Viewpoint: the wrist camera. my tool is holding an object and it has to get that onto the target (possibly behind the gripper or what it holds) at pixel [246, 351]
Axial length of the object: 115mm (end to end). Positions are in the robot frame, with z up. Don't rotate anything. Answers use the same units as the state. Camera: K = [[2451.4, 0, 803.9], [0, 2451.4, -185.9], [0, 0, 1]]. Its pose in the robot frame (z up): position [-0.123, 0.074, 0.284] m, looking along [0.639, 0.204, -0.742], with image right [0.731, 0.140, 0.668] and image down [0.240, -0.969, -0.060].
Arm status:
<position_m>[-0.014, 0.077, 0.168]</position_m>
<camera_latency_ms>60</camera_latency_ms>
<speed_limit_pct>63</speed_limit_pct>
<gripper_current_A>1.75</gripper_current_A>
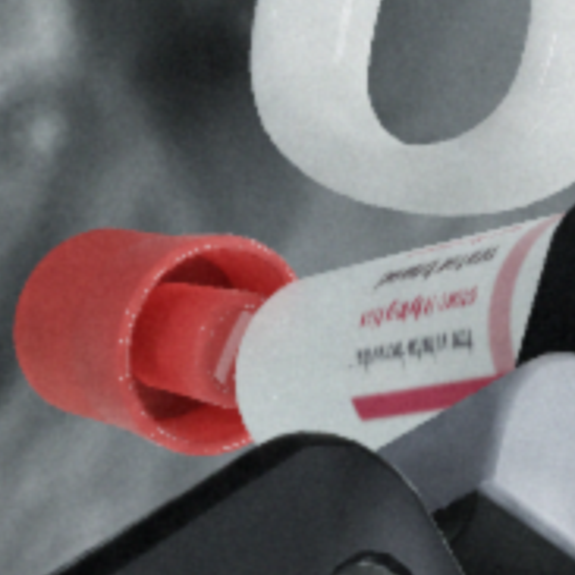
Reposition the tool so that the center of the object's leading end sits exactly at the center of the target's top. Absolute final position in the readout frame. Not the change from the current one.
[-0.019, 0.078, 0.164]
